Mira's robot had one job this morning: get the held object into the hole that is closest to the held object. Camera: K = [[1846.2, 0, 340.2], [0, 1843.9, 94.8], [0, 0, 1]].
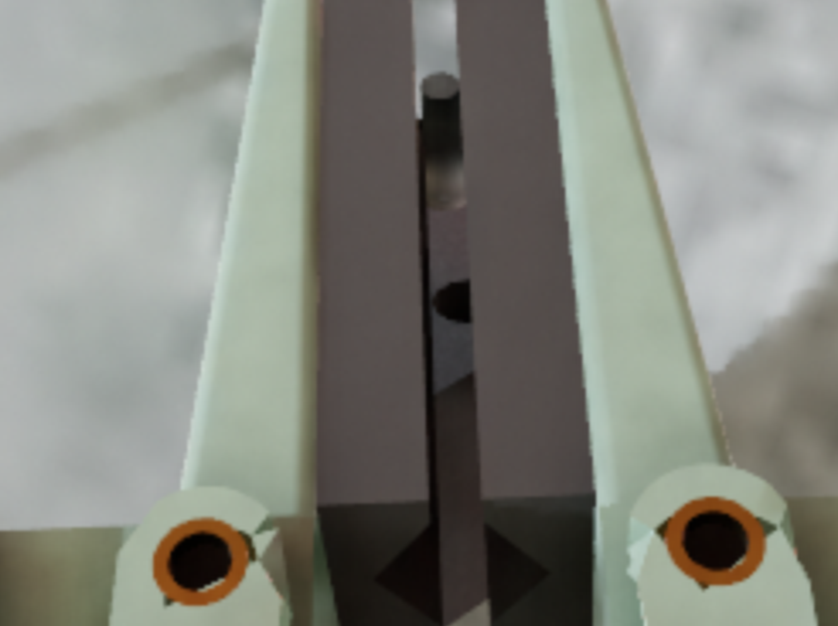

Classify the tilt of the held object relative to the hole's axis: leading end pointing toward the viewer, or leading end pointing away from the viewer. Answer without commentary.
Away
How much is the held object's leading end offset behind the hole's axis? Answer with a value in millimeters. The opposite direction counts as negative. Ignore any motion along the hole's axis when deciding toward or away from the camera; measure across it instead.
2
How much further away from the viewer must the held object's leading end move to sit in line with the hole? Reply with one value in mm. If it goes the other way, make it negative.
-2
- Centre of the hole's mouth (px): (469, 301)
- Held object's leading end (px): (445, 193)
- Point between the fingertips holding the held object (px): (439, 82)
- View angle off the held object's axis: 45°
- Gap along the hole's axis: 11 mm
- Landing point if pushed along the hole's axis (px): (450, 287)
